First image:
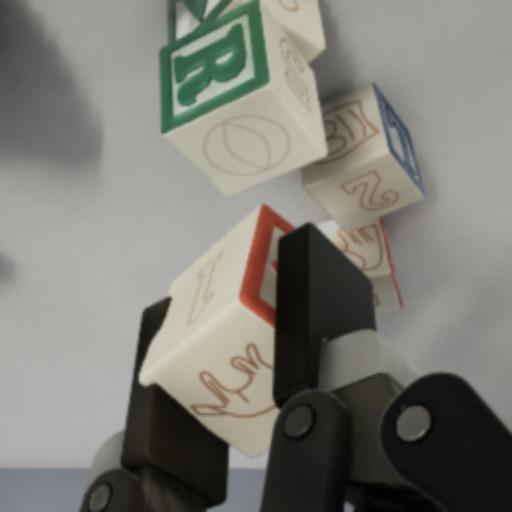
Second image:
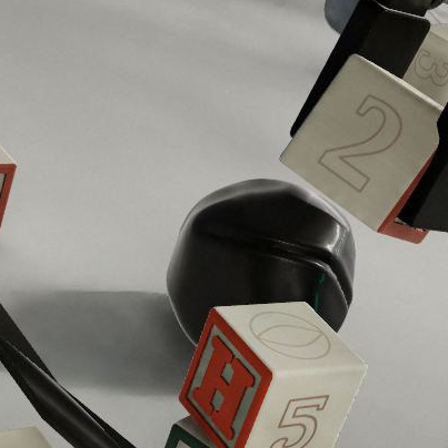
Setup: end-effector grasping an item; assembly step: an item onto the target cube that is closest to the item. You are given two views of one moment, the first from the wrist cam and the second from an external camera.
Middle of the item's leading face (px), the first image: (268, 283)
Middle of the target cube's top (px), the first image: (246, 146)
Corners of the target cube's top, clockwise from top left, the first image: (158, 135), (270, 81), (330, 157), (226, 201)
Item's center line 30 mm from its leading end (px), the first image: (247, 388)
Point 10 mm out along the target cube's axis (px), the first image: (249, 178)
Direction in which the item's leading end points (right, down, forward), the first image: [0.18, -0.60, 0.78]
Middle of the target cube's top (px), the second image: (290, 335)
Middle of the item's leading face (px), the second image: (348, 203)
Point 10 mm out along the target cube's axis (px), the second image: (303, 302)
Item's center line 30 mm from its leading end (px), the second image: (423, 97)
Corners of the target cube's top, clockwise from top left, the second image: (209, 304), (306, 299), (372, 365), (272, 374)
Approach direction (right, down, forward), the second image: [-0.23, 0.83, 0.50]
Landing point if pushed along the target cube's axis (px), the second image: (295, 339)
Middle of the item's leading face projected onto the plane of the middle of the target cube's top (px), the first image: (253, 143)

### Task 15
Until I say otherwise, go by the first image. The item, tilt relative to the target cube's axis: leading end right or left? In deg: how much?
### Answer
Right, 11.3°

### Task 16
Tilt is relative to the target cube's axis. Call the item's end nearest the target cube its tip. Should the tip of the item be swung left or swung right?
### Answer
It should be swung left.

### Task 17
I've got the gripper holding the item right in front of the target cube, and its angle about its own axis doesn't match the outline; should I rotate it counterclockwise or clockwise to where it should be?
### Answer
Rotate it 20.3° clockwise.

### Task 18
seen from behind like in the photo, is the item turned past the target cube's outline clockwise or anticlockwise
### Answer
anticlockwise

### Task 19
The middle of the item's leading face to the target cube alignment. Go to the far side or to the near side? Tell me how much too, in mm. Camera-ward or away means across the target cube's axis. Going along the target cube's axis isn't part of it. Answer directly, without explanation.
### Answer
Far side, 1.0 mm

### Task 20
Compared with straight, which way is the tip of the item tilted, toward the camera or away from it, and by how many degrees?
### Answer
Away from the camera, 18.7°

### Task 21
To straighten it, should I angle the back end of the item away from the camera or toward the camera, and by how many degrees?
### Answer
Away from the camera, 18.7 degrees

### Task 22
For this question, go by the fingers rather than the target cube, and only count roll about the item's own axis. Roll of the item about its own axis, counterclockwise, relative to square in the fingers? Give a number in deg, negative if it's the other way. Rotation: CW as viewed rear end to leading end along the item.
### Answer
+11.1

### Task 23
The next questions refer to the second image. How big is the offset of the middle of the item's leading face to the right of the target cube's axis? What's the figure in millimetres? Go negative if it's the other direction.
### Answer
+1.5

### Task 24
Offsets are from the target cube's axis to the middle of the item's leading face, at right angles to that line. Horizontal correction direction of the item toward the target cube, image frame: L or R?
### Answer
L
